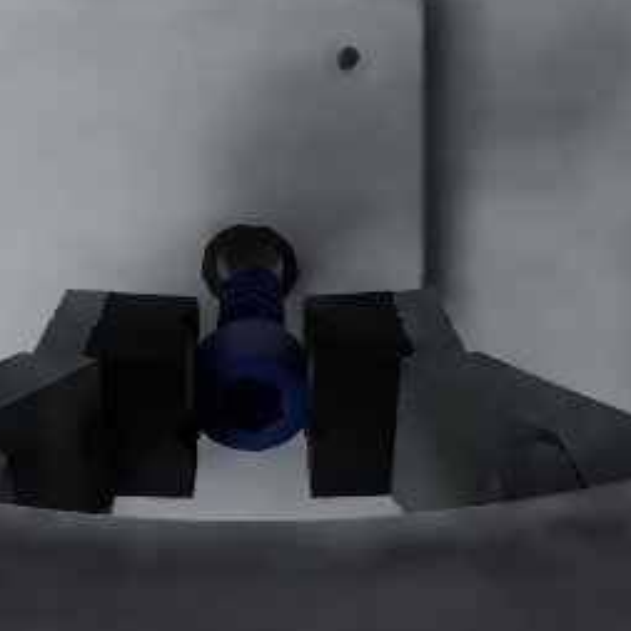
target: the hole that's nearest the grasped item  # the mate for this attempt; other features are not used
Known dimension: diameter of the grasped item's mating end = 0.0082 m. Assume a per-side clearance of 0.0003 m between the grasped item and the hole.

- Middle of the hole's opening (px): (249, 268)
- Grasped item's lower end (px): (251, 290)
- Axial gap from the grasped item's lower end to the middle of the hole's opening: 2 mm
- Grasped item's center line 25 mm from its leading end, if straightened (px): (248, 364)
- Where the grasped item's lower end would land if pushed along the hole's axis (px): (252, 284)
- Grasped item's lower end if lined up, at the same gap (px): (249, 273)

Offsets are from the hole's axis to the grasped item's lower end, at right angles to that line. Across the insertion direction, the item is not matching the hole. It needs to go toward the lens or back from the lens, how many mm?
Toward the lens, 2 mm.

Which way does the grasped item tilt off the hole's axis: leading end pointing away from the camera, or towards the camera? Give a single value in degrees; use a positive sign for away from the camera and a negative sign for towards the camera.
-7
